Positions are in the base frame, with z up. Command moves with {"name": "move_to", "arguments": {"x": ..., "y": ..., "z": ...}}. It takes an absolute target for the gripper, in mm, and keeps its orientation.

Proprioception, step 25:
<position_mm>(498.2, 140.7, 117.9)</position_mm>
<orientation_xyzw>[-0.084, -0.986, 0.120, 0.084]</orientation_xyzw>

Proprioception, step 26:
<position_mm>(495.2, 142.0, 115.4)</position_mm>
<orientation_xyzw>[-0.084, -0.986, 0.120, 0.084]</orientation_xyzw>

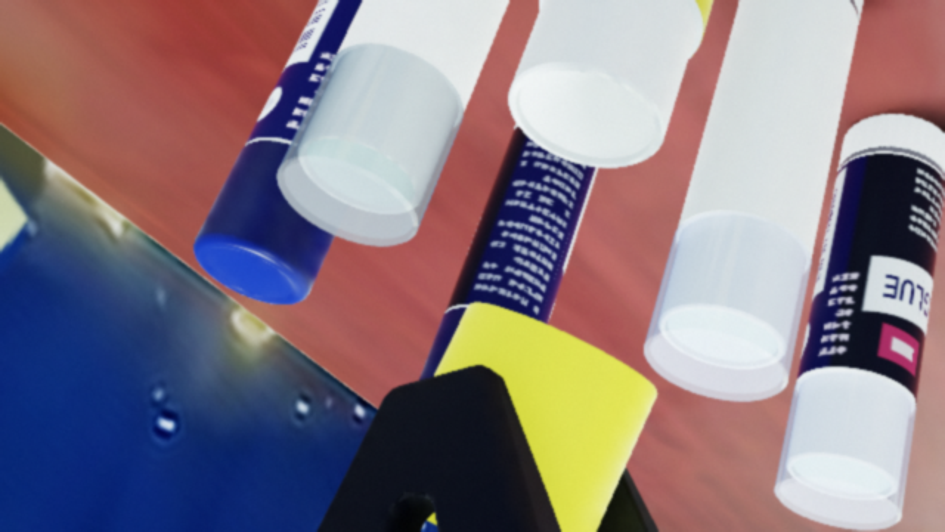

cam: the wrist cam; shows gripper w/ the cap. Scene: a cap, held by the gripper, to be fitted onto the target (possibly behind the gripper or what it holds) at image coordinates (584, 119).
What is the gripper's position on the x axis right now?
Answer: 495.2
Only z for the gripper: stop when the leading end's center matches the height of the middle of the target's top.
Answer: {"name": "move_to", "arguments": {"x": 495.2, "y": 142.0, "z": 80.0}}
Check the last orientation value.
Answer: [-0.084, -0.986, 0.120, 0.084]
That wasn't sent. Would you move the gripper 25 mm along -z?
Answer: {"name": "move_to", "arguments": {"x": 495.2, "y": 142.0, "z": 90.4}}
